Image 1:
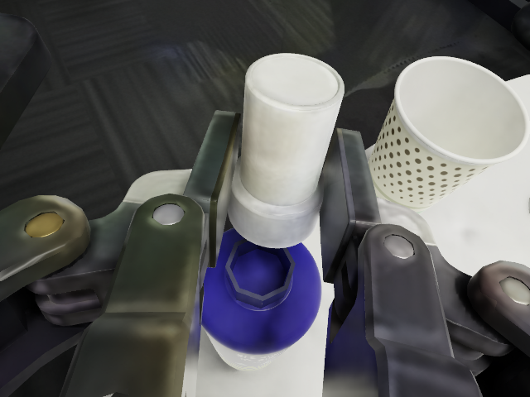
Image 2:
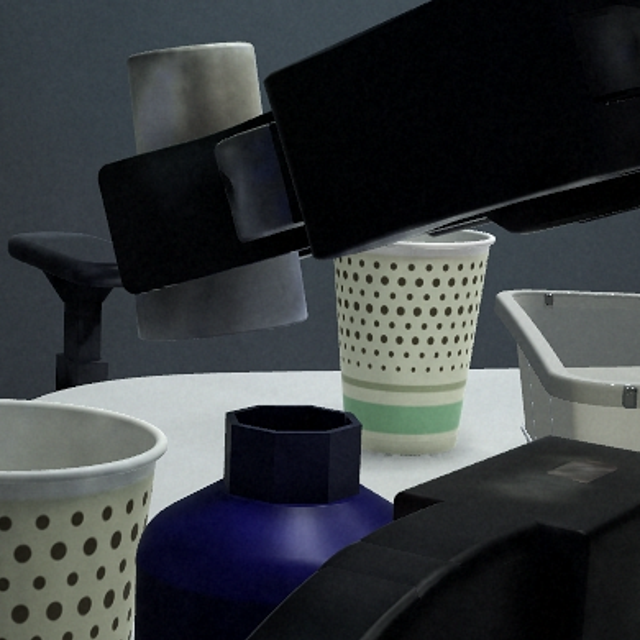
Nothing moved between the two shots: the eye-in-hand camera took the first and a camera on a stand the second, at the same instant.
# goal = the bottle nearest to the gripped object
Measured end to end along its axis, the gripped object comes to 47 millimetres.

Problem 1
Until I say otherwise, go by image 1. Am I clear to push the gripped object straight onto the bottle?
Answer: No. Tilt the gripped object's upper end 10° toward the camera, pivoting on its bottom. Shift the gripped object 14 mm toward the camera. Then slide it straight on.
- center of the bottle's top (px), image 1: (260,265)
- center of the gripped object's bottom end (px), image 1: (273,209)
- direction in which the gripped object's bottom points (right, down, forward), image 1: [-0.09, 0.62, 0.78]
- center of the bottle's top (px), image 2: (293,418)
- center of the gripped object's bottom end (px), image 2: (223,329)
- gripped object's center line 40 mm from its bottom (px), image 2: (194,92)
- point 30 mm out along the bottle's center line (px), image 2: (299,239)
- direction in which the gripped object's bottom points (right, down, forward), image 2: [0.12, 0.99, 0.10]
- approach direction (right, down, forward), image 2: [-0.04, 0.99, 0.16]
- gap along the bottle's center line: 13 mm
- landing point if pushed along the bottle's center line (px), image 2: (221,406)
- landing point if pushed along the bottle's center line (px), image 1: (269,227)

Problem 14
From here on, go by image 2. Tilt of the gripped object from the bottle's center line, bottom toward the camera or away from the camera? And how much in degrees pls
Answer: toward, 4°

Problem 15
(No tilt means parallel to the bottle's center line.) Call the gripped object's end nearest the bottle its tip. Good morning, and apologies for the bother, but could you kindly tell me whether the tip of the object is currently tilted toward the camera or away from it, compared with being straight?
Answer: Toward
